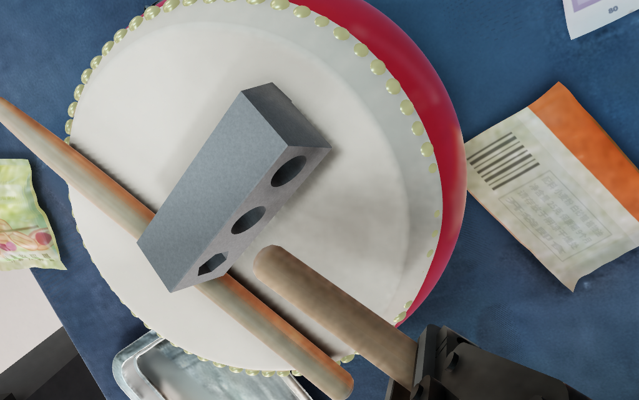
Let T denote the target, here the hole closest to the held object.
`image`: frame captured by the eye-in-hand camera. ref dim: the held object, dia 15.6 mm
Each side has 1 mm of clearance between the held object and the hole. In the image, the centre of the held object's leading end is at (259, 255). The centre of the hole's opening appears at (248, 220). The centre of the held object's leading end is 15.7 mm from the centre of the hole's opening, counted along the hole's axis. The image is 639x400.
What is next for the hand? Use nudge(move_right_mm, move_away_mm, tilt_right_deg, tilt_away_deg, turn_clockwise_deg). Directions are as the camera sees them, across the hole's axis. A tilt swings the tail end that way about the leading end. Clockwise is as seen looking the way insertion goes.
nudge(5.2, 2.5, -16, 0, 0)
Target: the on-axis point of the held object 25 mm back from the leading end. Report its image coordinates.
(309, 291)
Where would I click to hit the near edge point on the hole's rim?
(244, 214)
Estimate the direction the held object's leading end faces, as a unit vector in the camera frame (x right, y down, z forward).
[-0.81, -0.53, 0.23]
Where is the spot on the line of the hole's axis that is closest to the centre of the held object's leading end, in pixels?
(270, 248)
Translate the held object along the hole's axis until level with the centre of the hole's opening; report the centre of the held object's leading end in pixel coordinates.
(237, 226)
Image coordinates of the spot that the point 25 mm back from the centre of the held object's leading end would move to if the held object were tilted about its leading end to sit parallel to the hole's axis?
(297, 305)
